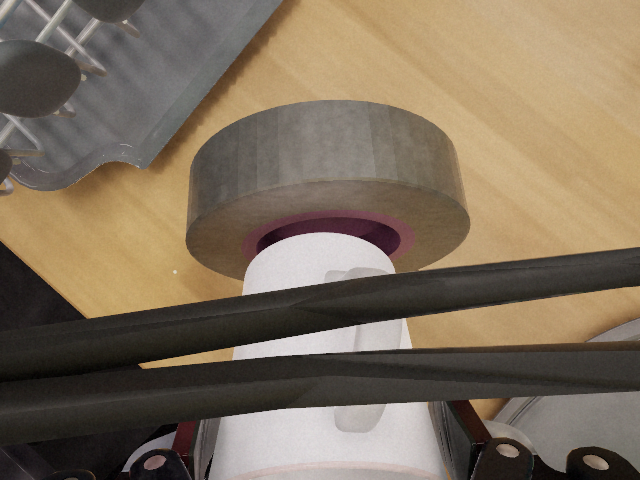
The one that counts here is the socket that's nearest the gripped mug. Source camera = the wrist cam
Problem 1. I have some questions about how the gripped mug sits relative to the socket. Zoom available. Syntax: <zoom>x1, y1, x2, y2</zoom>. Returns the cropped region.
<zoom>50, 90, 440, 480</zoom>
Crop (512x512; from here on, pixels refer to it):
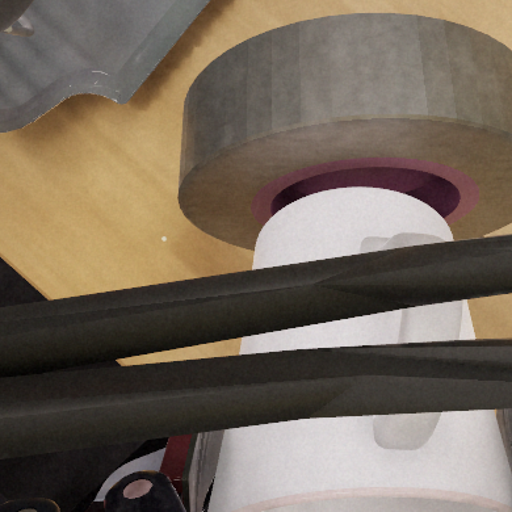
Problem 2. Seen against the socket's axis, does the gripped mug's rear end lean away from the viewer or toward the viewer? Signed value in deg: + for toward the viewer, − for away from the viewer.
20
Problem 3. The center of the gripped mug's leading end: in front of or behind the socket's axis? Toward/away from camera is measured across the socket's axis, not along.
In front
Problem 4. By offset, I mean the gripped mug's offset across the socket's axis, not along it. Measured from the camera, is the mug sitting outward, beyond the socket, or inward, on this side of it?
Inward
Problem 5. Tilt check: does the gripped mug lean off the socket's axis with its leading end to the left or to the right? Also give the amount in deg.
0°
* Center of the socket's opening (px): (365, 207)
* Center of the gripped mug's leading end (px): (354, 253)
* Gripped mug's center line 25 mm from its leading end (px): (357, 321)
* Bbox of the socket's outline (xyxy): [270, 167, 460, 238]
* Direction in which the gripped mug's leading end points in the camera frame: [-0.04, -0.73, 0.68]
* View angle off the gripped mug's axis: 53°
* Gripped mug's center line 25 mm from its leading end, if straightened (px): (359, 332)
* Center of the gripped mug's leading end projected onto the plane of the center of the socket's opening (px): (351, 198)
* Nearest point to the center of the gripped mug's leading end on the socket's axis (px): (368, 261)
